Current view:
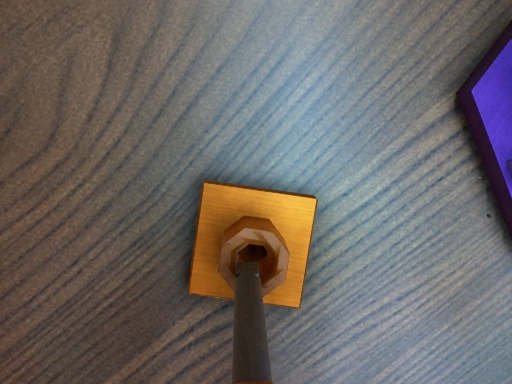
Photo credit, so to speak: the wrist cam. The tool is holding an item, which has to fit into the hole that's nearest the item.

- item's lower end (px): [247, 269]

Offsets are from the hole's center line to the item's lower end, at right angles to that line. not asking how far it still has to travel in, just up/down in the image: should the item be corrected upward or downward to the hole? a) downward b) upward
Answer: b

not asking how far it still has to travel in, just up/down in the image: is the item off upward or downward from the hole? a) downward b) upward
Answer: a

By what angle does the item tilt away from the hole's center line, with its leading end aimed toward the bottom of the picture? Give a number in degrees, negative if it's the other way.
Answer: -4

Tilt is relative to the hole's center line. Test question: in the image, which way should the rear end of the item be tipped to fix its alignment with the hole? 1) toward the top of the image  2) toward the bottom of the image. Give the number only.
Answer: 1
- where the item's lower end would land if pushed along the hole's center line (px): [247, 268]
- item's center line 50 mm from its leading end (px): [249, 328]
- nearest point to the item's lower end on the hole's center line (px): [254, 263]

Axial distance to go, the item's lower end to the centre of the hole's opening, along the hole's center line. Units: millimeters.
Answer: Can't tell exactly from nearly end-on: probably 0 to 10 mm. A side view would settle it.
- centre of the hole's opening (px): [254, 263]
